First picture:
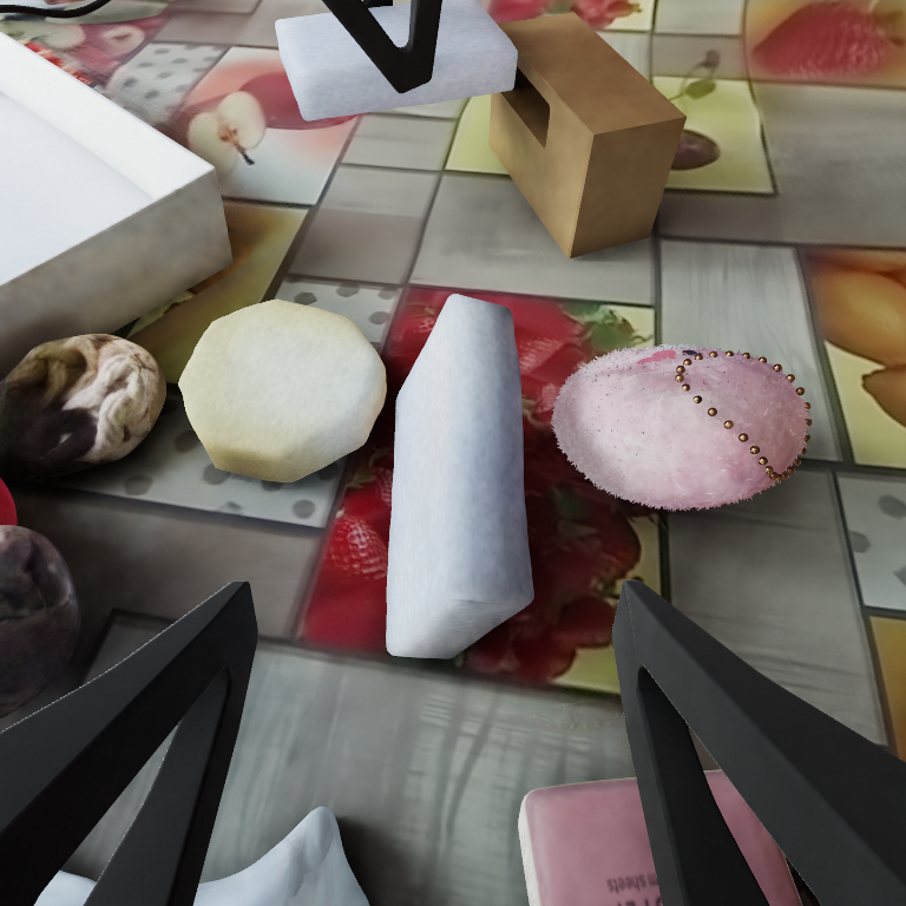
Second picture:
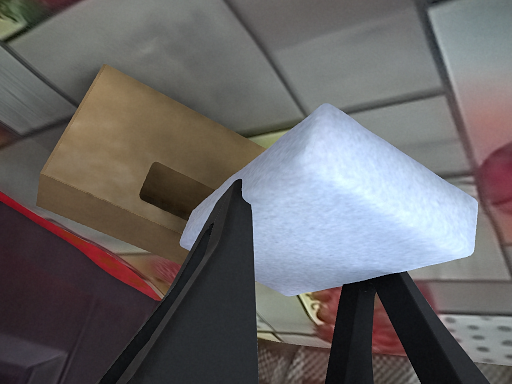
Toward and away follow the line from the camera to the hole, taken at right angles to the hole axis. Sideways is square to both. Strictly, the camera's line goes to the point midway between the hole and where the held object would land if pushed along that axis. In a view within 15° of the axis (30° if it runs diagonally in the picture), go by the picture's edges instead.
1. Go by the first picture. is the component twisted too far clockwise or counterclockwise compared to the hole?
clockwise
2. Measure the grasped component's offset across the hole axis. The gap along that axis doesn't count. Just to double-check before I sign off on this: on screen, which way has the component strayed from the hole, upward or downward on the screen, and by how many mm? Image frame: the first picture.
Upward, 22.3 mm
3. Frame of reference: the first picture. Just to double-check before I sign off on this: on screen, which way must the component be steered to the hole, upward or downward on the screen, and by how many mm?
Downward, 22.3 mm
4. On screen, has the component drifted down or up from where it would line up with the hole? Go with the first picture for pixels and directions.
Up
